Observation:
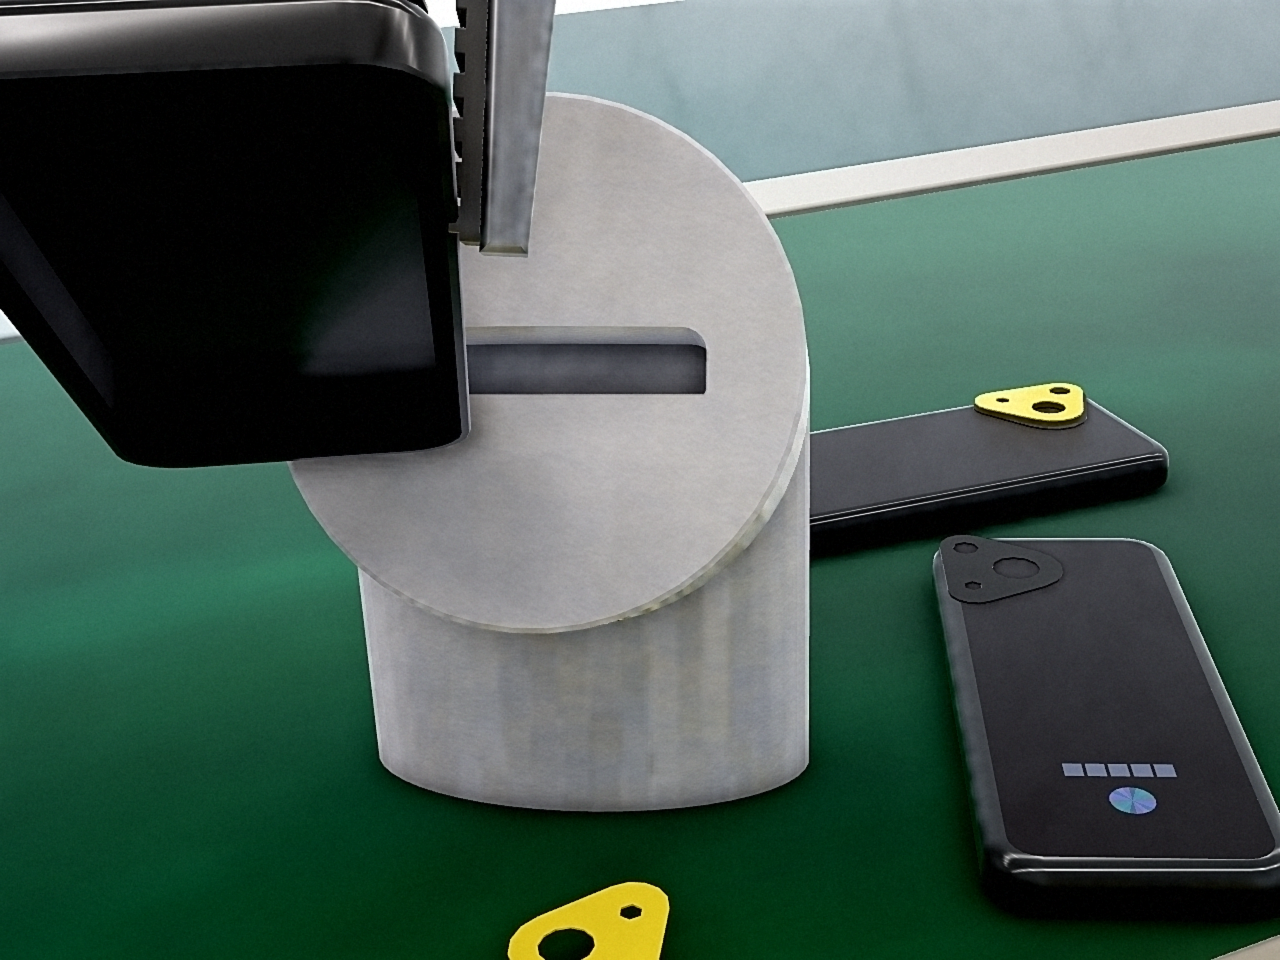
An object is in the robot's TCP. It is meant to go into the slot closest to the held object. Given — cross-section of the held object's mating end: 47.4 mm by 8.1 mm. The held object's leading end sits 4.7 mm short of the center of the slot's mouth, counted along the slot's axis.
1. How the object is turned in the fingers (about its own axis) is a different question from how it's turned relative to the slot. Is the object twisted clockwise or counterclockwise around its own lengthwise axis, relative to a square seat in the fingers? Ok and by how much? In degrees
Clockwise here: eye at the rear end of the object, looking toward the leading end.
6° counterclockwise
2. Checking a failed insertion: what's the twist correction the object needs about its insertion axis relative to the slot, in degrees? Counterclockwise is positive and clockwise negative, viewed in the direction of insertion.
-6°
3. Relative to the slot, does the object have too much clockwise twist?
No.
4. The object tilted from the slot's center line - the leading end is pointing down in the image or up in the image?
Down
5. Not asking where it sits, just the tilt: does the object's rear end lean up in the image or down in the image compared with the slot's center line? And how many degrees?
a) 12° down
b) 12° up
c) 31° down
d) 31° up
b
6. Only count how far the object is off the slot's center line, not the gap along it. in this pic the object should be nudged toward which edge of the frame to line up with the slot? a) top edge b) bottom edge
a
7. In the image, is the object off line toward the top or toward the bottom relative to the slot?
Toward the bottom
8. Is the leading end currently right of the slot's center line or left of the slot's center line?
Left
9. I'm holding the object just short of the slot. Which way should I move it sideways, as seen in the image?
Right.
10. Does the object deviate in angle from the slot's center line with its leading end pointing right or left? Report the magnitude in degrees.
11° left
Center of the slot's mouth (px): (532, 360)
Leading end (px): (300, 435)
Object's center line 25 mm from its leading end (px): (278, 380)
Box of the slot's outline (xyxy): [362, 325, 706, 394]
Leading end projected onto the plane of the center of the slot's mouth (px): (309, 437)
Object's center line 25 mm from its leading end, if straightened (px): (240, 420)
